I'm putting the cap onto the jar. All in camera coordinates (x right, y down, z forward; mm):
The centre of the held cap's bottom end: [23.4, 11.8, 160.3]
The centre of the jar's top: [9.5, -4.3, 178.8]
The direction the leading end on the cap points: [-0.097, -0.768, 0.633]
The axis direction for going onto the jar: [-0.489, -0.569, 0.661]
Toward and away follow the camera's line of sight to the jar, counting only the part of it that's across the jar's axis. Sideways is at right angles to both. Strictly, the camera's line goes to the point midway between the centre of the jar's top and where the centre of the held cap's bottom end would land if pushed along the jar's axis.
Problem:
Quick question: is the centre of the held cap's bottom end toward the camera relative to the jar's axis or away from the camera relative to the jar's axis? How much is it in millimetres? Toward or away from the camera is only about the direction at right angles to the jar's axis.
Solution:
0 mm
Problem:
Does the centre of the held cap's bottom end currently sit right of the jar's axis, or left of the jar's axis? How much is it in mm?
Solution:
0 mm
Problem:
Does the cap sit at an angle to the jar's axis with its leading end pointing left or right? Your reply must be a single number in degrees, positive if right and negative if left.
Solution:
25
